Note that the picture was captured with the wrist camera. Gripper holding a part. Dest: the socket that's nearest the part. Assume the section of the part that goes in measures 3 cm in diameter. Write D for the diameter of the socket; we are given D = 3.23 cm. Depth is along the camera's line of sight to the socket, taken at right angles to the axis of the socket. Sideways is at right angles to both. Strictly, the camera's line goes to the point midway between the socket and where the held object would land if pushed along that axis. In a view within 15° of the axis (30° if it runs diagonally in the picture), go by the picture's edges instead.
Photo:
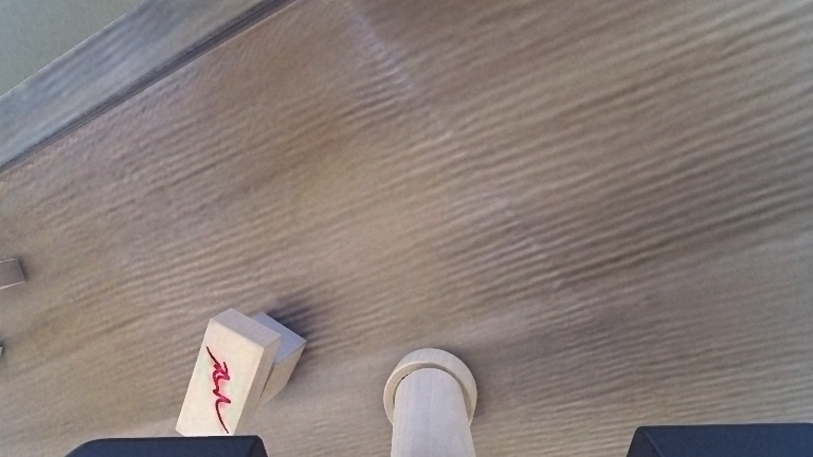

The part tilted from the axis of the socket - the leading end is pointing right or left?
left
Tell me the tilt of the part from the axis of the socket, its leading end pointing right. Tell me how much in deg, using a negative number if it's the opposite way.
-14
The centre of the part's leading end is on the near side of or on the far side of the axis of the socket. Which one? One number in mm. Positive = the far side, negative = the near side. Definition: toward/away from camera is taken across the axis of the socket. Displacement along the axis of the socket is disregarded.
-6.2
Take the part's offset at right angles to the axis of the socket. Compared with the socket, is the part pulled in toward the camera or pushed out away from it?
Pulled in
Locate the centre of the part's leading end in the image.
(429, 399)
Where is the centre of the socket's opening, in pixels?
(426, 405)
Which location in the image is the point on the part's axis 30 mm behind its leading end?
(431, 442)
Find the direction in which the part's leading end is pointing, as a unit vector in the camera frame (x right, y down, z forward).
[0.02, -0.16, 0.99]
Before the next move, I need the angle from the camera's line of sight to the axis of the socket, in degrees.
32°
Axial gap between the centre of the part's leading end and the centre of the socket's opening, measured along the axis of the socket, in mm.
5.3 mm
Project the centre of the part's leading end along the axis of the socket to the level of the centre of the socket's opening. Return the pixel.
(431, 393)
